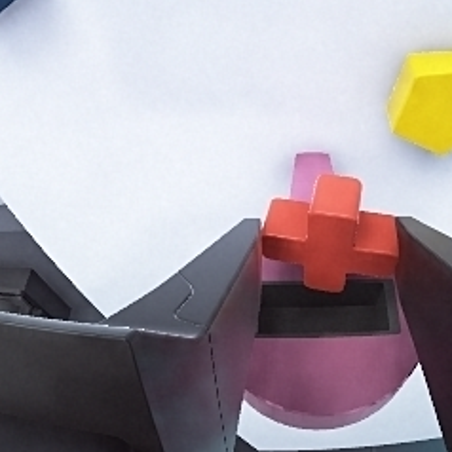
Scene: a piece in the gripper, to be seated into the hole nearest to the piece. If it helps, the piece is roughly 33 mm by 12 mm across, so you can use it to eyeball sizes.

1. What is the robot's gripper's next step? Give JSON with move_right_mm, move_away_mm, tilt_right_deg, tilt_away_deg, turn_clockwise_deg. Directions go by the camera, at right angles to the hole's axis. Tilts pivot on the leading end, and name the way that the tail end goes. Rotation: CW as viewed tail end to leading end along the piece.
{"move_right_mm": 0.2, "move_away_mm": -8.8, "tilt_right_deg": 0, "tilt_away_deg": 0, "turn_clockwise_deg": -12}

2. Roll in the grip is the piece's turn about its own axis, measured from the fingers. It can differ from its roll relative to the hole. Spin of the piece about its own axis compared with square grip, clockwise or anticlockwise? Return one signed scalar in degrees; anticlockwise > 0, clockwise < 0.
-12

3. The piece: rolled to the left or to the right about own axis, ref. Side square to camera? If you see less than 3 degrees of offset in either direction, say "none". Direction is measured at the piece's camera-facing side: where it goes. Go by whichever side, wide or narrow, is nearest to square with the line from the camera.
none

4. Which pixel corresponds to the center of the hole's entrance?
(321, 308)

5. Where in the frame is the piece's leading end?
(325, 272)

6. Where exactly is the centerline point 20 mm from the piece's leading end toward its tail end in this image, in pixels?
(332, 229)

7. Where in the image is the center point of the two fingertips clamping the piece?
(323, 238)

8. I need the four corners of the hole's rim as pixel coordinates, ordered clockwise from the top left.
(255, 284), (383, 282), (390, 330), (253, 333)

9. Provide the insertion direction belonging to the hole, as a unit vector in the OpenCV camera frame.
[0.00, 0.71, 0.70]

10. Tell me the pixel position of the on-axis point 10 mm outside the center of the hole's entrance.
(324, 290)

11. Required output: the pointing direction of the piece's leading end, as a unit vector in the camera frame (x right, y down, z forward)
[-0.01, 0.71, 0.70]

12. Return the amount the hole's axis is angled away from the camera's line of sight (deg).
27

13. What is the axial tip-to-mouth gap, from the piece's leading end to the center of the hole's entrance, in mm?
4.4

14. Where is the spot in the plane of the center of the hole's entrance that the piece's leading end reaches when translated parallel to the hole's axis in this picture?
(324, 280)

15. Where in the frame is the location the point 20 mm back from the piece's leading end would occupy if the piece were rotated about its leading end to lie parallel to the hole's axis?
(331, 229)
